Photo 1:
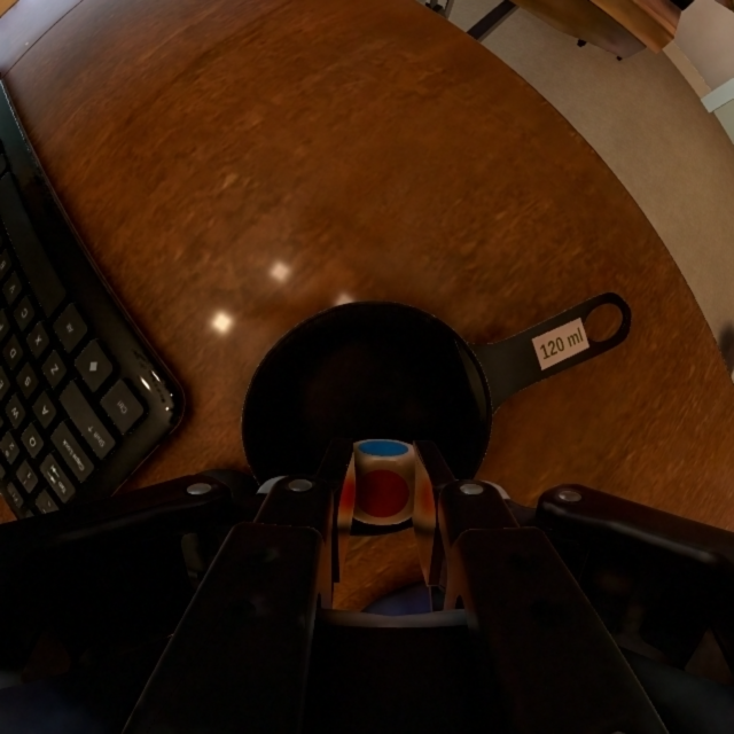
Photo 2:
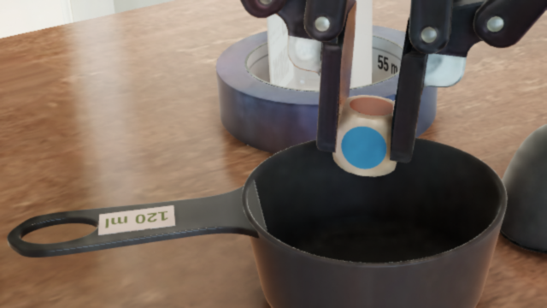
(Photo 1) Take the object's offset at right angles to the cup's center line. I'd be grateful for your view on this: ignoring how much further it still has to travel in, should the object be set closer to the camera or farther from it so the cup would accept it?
closer
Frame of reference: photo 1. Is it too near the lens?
No
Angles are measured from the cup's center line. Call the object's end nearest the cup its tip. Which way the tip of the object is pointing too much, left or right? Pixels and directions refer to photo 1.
It points too much to the right.
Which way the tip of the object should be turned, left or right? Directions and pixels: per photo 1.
It should be turned to the left.
